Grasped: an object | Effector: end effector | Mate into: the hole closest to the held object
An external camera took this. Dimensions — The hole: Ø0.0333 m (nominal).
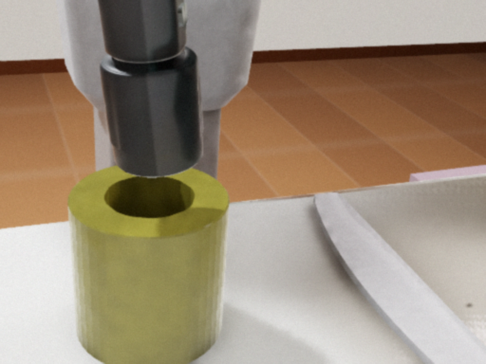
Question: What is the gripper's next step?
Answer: Tilt the object's rear end 6° right and 3° to the far side, pivoting on its leading end. Move the object 3.2 mm left and 9.3 mm to the far side. Then slide it straight in.
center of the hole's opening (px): (150, 195)
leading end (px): (159, 155)
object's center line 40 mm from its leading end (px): (147, 43)
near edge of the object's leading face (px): (159, 178)
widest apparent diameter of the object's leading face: 89 px
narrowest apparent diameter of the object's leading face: 42 px
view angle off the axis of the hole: 62°

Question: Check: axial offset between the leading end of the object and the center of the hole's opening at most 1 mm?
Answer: no
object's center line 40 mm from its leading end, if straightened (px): (160, 41)
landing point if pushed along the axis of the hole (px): (158, 207)
